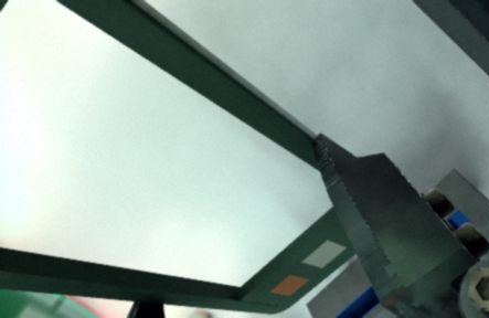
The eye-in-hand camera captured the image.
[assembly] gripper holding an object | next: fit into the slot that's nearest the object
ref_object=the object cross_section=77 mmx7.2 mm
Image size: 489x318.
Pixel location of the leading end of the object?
(337, 260)
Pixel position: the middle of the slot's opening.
(395, 277)
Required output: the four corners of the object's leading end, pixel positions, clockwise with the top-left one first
(280, 297), (392, 204), (402, 217), (286, 311)
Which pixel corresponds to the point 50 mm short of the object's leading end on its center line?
(268, 237)
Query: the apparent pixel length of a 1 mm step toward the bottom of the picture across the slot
2.1
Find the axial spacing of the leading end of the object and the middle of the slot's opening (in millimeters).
35.5 mm
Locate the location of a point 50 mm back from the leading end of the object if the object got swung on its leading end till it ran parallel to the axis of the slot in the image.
(260, 238)
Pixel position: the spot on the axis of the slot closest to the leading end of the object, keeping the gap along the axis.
(358, 266)
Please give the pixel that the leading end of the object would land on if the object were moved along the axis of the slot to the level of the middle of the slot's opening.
(375, 270)
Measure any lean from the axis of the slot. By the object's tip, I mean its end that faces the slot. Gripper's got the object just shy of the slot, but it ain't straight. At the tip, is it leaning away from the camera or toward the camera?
Away
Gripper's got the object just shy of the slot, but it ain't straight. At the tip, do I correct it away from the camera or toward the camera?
Toward
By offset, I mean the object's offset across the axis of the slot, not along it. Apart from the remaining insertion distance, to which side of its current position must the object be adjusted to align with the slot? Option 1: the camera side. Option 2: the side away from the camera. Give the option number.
1
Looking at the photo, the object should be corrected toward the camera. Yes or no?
Yes
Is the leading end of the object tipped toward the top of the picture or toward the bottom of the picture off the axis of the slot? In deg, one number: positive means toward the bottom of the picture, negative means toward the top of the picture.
1
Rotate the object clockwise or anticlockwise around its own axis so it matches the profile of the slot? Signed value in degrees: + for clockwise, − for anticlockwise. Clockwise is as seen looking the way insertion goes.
-2
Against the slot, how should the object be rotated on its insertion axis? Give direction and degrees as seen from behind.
Anticlockwise 2°
